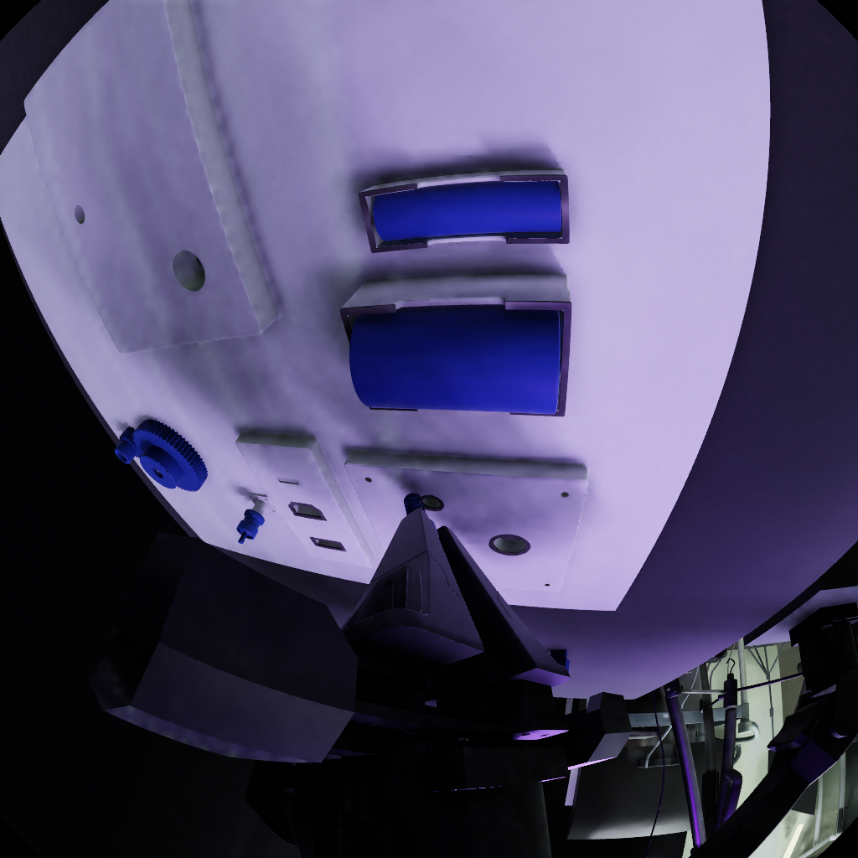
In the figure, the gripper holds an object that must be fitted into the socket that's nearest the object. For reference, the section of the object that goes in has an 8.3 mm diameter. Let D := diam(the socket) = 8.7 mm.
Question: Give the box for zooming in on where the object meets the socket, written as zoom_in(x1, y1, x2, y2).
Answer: zoom_in(370, 450, 470, 550)
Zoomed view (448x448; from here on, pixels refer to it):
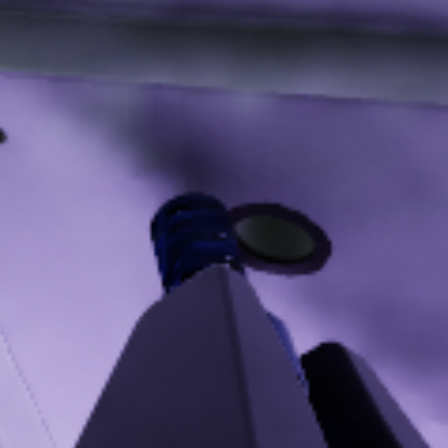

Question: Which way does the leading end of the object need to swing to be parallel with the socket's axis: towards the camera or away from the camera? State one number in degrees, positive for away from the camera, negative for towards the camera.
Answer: -21

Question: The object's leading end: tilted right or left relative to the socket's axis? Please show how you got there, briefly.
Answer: Leading end at (189, 224)
10 mm back along its center line: (205, 285)
If it were straight, that would be at (163, 303)
The difference has a component of 35.4 px right
At about 10.16 px/mm, that's 35.4 / 10.16 = 3.5 mm
Its back end leans asin(3.5 / 10) = 20° that way, so its leading end points left
Answer: Left

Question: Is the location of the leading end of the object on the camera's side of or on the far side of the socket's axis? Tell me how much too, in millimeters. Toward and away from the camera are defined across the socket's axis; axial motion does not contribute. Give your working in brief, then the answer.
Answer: Leading end at (189, 224), socket at (273, 240)
Gap along the axis ≈ 4.6 mm
Pushed straight in, it lands at (200, 190)
Its miss has a component of 27.3 px towards the camera
Scale that way ≈ 5.4 px/mm
Offset = 27.3 / 5.4 = 5.1 mm
Answer: 5.1 mm to the camera's side

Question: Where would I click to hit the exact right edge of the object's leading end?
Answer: (228, 228)

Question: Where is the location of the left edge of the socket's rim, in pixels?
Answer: (233, 228)

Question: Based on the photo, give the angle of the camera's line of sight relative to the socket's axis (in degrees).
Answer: 56

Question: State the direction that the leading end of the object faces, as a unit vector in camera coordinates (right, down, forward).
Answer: [-0.20, -0.46, 0.87]

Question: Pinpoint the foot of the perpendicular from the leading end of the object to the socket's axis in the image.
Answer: (264, 275)
